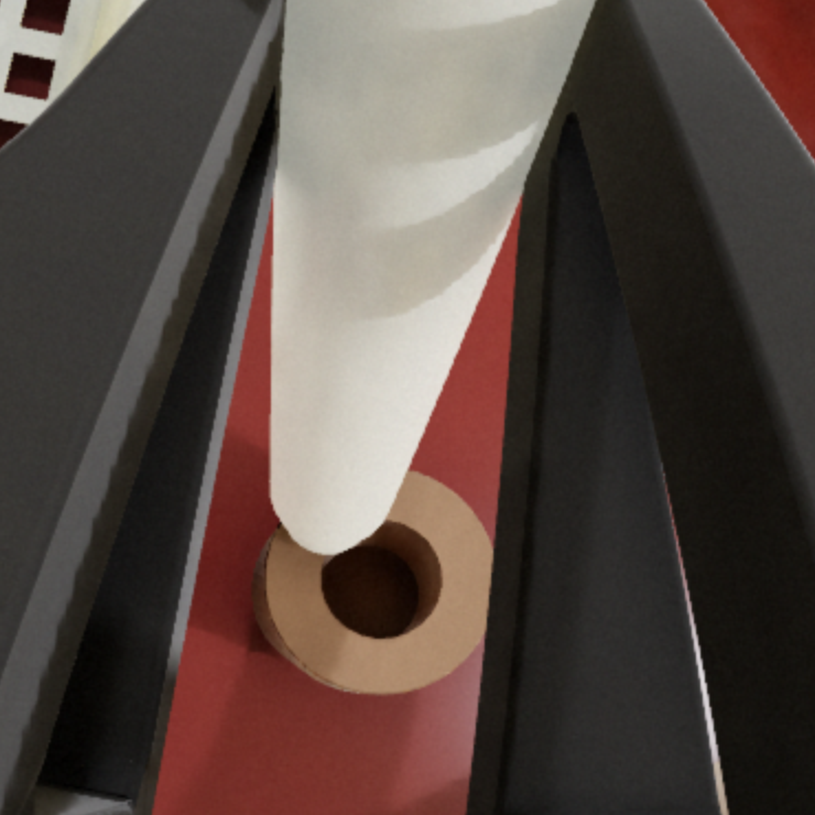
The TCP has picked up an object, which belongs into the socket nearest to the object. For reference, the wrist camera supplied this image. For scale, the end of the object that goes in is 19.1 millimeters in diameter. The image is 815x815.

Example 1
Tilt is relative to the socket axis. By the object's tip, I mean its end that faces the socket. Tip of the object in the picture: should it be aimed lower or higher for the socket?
higher
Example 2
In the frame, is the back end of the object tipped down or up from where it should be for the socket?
up
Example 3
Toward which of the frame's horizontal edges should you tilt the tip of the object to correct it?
Toward the top edge
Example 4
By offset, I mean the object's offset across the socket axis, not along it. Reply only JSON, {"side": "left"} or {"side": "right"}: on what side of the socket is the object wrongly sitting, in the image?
{"side": "left"}
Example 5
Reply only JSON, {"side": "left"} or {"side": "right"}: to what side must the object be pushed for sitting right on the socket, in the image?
{"side": "right"}
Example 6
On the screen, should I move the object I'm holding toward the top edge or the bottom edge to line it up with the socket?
bottom
